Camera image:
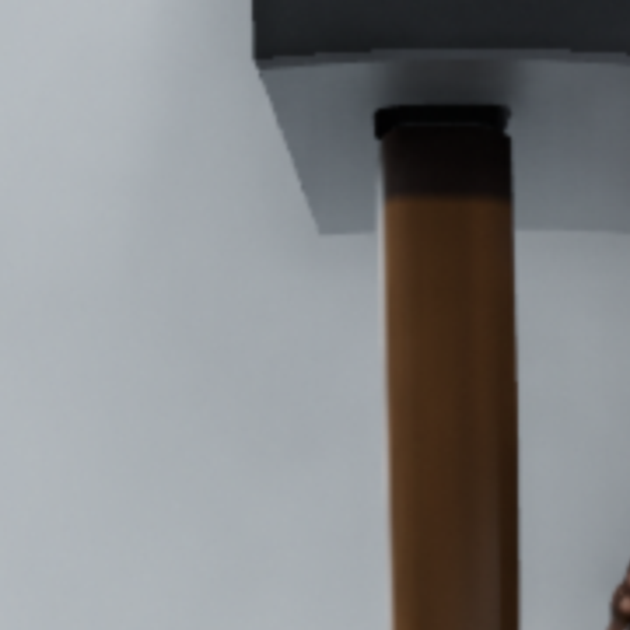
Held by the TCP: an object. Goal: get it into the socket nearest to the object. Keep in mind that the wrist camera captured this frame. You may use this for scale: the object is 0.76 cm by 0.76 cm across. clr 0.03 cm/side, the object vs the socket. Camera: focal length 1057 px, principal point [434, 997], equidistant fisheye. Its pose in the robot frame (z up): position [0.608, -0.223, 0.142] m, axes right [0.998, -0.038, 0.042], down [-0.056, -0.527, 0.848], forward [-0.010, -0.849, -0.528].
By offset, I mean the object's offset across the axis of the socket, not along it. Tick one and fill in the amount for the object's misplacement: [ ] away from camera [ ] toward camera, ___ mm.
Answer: Toward camera, 2.3 mm
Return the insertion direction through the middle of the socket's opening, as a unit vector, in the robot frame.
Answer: [0.02, 0.87, -0.49]
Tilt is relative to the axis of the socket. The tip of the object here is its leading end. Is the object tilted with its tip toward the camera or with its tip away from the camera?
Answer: It's tilted 4° with its tip away from the camera.
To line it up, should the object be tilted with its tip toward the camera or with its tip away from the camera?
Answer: Tilt it 4° with its tip toward the camera.
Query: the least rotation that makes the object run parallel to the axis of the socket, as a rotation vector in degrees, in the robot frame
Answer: [4, 0, 1]
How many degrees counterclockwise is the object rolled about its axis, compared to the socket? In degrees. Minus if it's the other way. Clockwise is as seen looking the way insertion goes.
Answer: -5
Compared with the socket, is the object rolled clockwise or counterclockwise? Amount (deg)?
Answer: 5° clockwise
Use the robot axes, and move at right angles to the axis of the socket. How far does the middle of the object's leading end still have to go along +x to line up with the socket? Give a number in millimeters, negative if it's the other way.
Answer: +0.1
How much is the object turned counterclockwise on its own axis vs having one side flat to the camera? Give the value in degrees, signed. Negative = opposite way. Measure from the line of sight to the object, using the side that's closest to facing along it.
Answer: -7
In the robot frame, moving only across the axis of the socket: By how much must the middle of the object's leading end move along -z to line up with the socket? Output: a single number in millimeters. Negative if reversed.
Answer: +2.0
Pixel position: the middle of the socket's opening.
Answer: [441, 124]
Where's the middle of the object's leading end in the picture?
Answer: [441, 139]
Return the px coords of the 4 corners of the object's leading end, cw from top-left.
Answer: [382, 115], [516, 119], [494, 161], [374, 159]
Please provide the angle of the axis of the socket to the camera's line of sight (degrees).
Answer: 71
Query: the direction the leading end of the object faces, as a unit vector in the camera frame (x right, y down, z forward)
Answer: [-0.02, -0.91, -0.41]
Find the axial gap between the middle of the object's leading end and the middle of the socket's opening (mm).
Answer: 1.8
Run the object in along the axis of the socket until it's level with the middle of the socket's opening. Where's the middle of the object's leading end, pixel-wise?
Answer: [440, 113]
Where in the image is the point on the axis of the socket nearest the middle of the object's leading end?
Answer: [442, 149]
